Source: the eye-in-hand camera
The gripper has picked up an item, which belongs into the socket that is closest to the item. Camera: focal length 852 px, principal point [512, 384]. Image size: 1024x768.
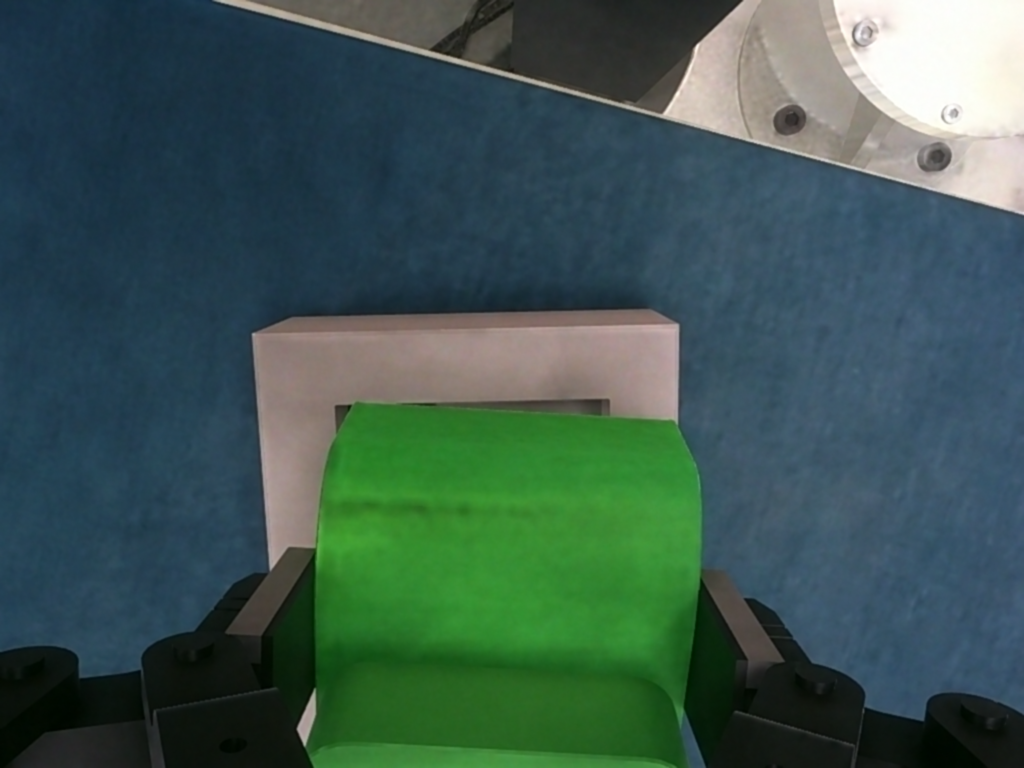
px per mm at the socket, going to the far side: 3.9
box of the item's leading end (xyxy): [353, 400, 675, 687]
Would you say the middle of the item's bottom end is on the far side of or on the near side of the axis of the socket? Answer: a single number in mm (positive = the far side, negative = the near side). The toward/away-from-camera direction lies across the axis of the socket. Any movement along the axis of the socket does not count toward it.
-7.5
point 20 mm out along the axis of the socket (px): [473, 564]
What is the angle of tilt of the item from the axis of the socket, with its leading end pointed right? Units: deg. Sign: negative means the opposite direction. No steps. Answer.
+1
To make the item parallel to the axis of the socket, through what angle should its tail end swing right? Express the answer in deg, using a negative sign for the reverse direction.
+1
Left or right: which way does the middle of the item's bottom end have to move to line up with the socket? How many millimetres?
6.7 mm left
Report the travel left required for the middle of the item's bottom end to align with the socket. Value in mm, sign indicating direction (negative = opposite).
+6.7
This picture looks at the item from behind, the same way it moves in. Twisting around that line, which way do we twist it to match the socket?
Counterclockwise.
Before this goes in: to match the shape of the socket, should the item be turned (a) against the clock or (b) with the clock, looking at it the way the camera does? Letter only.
a
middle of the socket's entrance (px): [476, 533]
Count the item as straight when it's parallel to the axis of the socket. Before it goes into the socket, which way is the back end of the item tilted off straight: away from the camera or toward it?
The back end is tilted 8° away from the camera.
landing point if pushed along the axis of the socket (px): [505, 504]
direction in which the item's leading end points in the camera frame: [0.01, -0.32, 0.95]
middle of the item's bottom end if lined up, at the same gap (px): [472, 585]
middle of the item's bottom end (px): [505, 552]
